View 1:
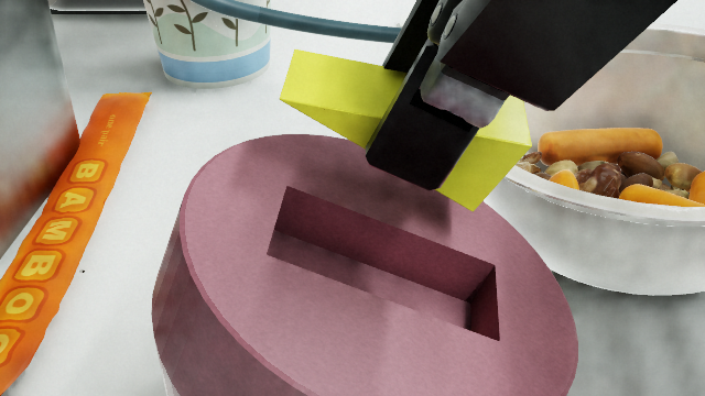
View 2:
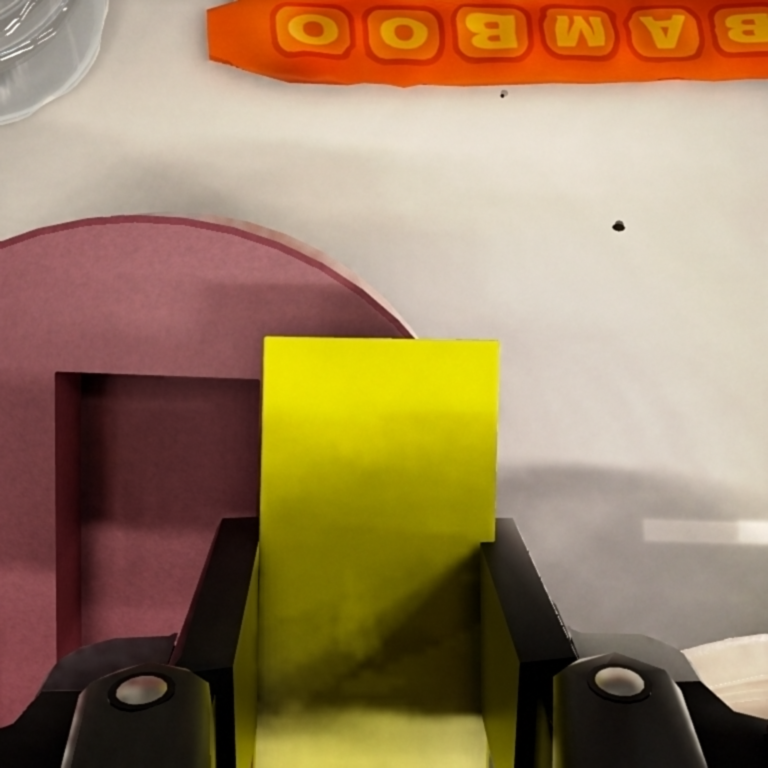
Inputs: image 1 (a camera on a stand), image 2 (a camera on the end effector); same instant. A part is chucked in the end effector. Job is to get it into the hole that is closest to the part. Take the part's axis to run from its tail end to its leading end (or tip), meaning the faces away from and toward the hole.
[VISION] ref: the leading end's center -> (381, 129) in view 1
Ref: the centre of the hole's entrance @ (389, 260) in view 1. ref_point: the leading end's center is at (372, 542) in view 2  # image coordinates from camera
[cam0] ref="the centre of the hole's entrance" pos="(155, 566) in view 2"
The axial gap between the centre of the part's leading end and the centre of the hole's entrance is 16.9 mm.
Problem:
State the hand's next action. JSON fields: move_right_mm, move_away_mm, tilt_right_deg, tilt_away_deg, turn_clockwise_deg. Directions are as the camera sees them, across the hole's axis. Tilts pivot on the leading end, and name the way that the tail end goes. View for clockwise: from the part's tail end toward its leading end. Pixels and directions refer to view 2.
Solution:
{"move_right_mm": -30.9, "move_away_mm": 15.9, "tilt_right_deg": -2, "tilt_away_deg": -11, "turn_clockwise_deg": 2}
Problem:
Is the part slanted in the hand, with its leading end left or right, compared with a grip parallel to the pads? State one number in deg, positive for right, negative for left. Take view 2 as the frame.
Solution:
-1
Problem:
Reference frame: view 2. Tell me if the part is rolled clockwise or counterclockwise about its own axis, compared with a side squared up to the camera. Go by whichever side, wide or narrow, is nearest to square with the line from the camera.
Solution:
clockwise
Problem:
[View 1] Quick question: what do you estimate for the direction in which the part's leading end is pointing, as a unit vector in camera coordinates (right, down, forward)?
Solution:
[-0.53, 0.68, 0.51]
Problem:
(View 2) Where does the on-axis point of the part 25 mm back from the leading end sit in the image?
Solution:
(382, 662)
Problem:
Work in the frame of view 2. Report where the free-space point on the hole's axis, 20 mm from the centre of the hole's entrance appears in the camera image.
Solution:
(128, 625)
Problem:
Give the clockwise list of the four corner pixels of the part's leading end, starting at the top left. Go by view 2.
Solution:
(263, 333), (499, 339), (462, 714), (265, 715)
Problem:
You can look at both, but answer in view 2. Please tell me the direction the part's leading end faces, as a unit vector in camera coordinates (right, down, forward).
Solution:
[-0.06, -0.38, 0.92]
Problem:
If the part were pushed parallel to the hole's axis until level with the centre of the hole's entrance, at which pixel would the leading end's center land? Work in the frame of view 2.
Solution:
(367, 502)
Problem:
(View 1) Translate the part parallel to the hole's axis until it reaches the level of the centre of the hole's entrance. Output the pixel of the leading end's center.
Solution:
(359, 176)
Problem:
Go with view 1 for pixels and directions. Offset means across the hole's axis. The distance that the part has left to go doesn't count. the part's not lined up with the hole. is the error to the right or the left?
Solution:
to the left
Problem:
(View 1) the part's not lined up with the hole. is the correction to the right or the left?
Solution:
to the right
